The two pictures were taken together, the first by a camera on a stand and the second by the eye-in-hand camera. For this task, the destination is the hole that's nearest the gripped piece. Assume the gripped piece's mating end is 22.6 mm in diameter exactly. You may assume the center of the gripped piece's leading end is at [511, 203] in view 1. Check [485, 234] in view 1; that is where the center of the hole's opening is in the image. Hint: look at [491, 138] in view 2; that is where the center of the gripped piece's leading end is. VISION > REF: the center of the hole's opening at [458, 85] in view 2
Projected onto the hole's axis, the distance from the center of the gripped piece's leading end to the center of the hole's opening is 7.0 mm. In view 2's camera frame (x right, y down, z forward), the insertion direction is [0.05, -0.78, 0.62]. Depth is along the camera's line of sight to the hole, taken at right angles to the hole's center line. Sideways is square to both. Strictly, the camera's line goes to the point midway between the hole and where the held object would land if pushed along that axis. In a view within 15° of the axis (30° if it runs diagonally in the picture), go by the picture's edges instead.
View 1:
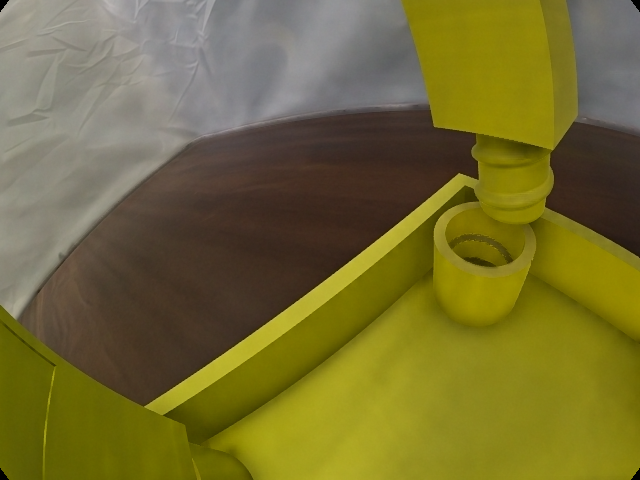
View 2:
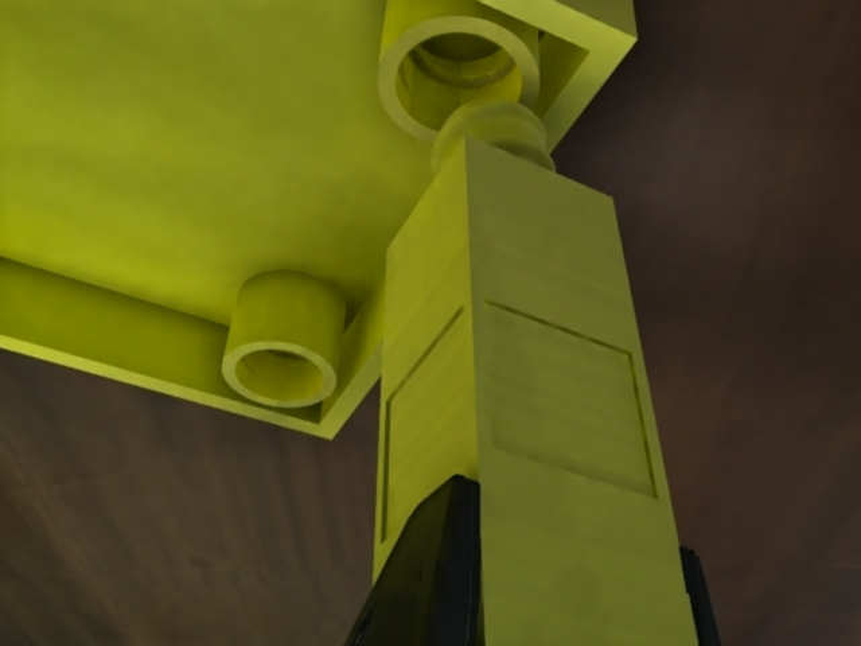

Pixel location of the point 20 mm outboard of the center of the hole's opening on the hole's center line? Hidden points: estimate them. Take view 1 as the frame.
[492, 174]
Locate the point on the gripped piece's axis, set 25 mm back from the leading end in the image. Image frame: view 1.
[512, 119]
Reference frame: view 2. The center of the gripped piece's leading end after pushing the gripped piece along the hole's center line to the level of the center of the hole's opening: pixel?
[492, 115]
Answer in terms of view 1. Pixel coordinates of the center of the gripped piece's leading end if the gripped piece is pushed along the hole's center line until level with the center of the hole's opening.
[508, 222]
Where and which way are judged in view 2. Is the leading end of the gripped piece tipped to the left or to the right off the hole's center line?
left
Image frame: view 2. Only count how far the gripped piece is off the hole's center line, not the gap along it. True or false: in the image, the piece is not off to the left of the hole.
True
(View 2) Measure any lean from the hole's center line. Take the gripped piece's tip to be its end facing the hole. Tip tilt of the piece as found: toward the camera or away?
As found, the tip is tilted 4° away from the camera.
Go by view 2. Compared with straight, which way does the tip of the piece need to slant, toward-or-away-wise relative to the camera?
Toward the camera
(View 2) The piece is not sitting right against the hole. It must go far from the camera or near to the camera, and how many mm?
Near to the camera, by 7.2 mm.
